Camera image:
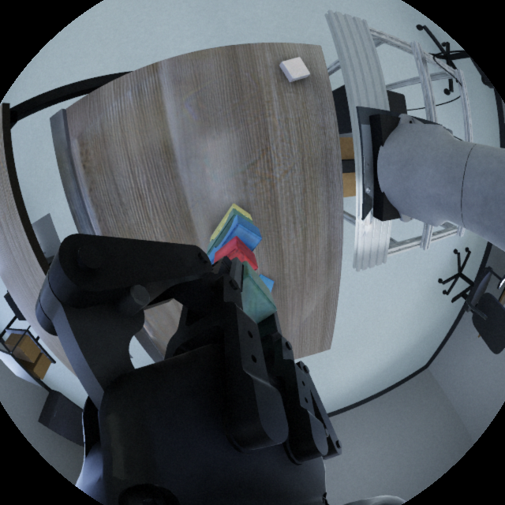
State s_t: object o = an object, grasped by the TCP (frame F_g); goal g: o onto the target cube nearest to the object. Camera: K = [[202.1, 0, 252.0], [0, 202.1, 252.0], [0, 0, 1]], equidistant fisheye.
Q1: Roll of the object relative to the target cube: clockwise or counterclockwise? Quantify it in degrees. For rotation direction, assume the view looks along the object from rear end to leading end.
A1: Clockwise, 5 deg

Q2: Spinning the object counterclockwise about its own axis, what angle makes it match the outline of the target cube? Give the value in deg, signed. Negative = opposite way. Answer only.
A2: 5

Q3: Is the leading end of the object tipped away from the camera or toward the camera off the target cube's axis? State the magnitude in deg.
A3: Away, 11 deg

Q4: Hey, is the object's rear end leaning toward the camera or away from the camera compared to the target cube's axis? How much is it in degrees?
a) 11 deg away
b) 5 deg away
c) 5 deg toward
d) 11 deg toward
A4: d

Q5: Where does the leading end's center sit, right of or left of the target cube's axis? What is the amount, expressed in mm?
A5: Right, 2.2 mm

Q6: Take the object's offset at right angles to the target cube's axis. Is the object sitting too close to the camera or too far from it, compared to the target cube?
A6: Too close
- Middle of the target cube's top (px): [236, 268]
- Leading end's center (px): [240, 287]
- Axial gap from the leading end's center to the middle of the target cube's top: 40.7 mm
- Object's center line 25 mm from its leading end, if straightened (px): [243, 311]
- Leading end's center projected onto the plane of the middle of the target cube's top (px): [237, 260]
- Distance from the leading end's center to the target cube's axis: 8.6 mm
